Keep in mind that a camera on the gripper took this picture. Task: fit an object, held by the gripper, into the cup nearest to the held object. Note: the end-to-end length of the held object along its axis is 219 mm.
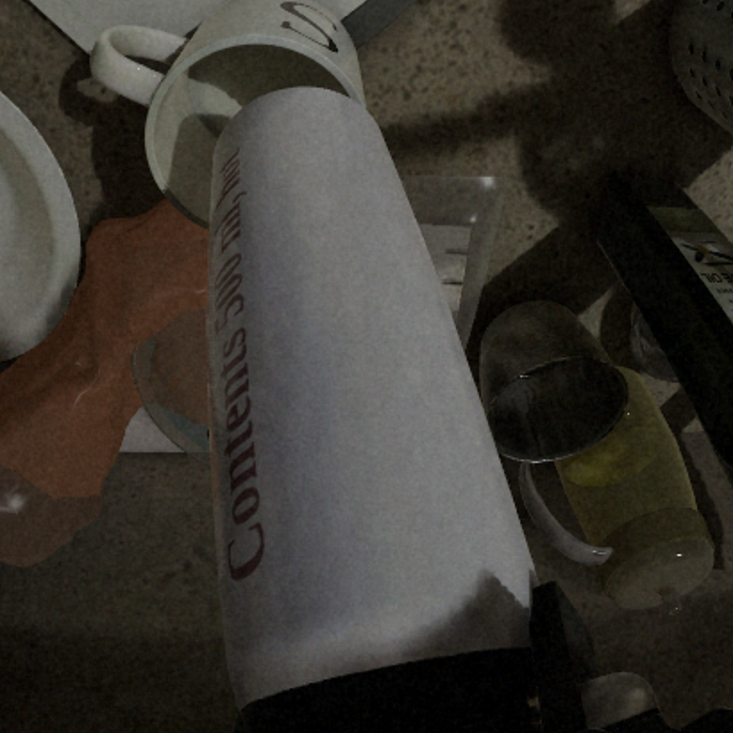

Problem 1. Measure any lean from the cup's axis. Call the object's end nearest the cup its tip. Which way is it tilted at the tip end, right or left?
left

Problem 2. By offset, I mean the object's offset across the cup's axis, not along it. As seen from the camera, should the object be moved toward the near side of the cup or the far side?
near

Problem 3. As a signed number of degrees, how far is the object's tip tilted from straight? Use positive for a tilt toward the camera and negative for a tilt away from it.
+8°

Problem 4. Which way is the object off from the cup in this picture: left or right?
right
